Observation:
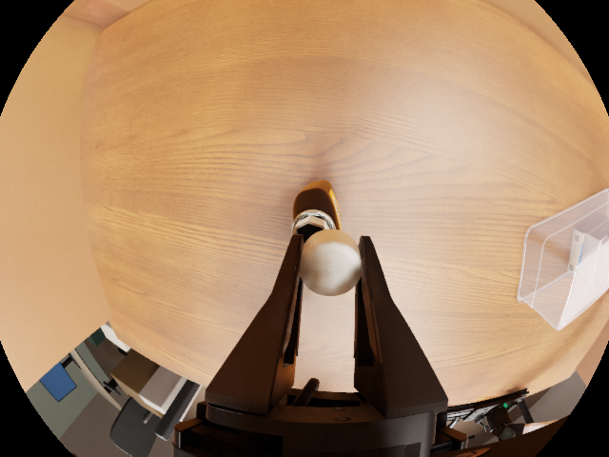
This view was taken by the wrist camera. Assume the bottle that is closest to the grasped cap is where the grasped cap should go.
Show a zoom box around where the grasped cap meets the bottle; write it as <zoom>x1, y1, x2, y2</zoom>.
<zoom>270, 190, 400, 320</zoom>
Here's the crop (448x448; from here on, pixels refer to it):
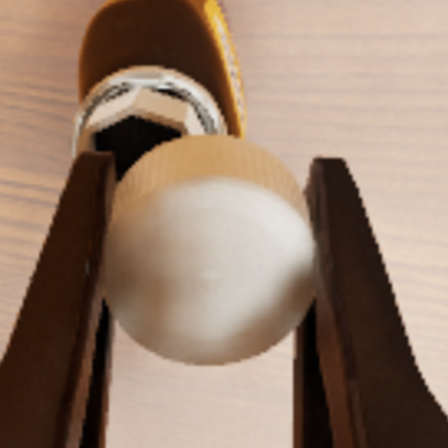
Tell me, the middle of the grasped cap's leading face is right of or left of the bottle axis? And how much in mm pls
Right, 12.9 mm
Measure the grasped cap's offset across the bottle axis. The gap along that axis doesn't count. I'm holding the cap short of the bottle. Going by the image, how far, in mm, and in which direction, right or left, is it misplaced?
12.9 mm, right
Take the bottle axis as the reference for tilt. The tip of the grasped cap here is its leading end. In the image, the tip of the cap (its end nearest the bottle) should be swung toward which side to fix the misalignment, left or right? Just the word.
right
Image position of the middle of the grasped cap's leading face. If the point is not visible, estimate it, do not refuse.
[208, 228]
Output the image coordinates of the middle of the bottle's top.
[138, 174]
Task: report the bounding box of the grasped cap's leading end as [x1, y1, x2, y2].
[108, 133, 308, 313]
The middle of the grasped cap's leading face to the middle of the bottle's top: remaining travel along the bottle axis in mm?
18.5 mm
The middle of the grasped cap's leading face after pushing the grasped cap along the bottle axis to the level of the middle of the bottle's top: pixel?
[213, 181]
